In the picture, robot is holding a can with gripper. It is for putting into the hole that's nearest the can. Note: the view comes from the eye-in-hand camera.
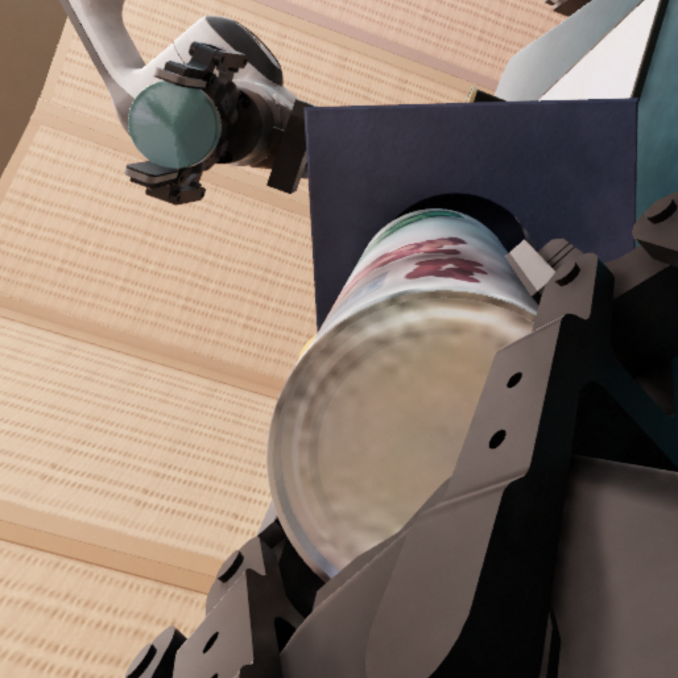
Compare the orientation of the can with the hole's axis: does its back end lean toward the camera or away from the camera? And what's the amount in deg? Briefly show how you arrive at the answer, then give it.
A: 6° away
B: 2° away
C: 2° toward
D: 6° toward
If it were straight, the can would be seen about 18° from end-on
It's seen about 16° from end-on
Its back end leans 18 - 16 = 2° toward the camera, so its leading end points away from the camera
Final answer: C

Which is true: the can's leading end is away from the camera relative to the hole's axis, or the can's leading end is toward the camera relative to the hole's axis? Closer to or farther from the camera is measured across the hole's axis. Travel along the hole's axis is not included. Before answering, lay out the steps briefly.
Leading end at (435, 287), hole at (455, 277)
Gap along the axis ≈ 2.2 mm
Pushed straight in, it lands at (435, 286)
Its miss has a component of 6.5 px away from the camera
Scale that way ≈ 2.36 px/mm
Offset = 6.5 / 2.36 = 2.8 mm
Final answer: away

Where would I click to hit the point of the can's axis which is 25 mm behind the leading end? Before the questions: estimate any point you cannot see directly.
(436, 307)

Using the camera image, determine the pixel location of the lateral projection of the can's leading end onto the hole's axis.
(455, 278)
